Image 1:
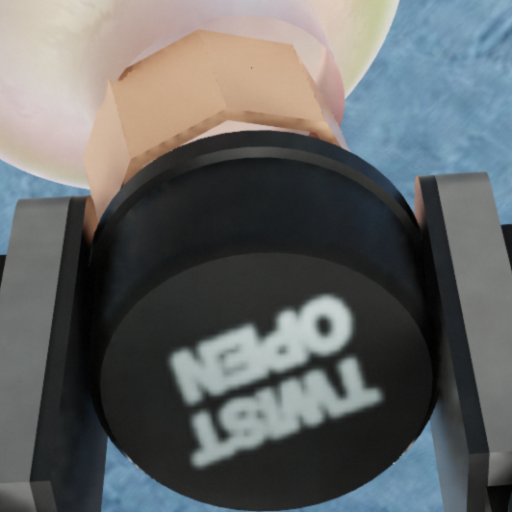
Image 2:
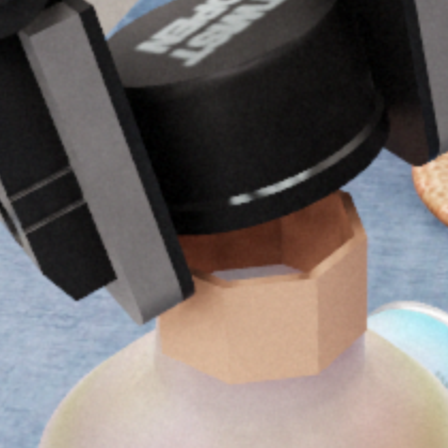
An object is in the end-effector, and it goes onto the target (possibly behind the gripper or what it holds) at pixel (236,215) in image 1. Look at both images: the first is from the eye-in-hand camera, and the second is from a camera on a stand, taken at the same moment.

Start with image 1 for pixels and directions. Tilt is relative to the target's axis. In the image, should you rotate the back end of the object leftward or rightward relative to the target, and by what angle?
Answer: Rightward, 9.7°
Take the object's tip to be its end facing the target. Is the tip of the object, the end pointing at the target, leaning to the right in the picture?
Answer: Yes
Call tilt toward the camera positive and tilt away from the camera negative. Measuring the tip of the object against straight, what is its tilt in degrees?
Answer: -11.3°
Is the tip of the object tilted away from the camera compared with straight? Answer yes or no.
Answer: yes
